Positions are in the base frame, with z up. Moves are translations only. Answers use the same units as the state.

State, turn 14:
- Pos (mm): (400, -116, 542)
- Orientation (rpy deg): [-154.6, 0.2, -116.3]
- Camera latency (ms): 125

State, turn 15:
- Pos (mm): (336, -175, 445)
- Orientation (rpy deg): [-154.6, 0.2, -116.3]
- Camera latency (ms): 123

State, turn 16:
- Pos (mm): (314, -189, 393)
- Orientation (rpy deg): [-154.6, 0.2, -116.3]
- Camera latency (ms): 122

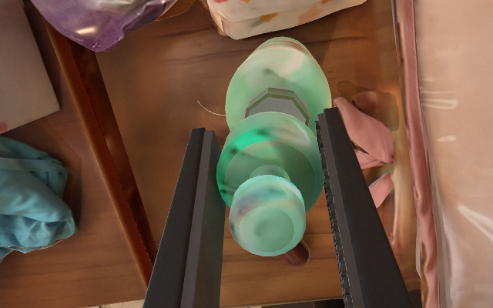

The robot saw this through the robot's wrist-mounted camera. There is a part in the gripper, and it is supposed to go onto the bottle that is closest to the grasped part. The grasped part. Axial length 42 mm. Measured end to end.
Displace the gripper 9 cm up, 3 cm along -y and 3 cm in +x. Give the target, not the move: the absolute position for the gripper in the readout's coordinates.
(344, -219, 483)

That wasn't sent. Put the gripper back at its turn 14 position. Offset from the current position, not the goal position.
(86, 73, 149)
